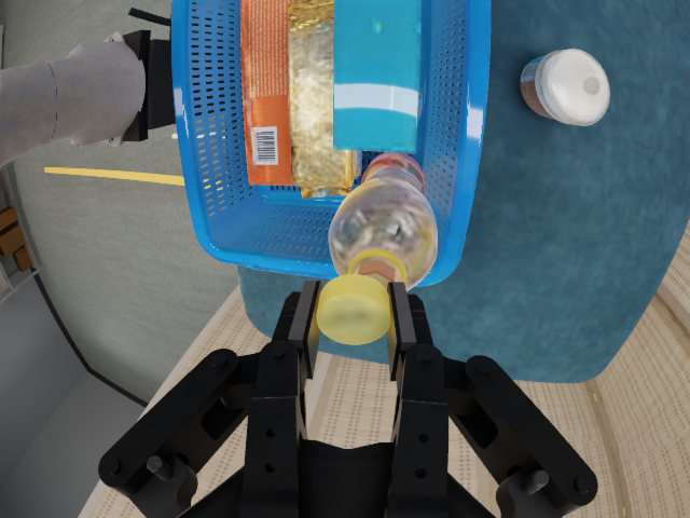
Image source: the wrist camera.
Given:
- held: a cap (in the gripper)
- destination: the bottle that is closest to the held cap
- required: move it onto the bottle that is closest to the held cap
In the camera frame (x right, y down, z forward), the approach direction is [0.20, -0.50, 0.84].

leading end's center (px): (354, 299)
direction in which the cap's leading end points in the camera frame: [0.07, -0.59, 0.80]
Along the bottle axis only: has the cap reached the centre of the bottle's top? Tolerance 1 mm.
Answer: no
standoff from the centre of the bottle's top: 15.2 mm
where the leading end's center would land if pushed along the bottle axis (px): (360, 279)
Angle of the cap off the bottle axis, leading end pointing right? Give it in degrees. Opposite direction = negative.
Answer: -8
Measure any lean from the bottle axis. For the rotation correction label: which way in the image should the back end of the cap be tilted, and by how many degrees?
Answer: Left, 8°
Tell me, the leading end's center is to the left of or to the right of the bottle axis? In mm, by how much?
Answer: left, 7.4 mm
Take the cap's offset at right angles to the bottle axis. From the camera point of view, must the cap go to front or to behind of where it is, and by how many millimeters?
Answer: To behind, 5.1 mm
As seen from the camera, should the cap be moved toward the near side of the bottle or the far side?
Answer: far
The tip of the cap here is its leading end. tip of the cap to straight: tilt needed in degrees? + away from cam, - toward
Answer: +5°
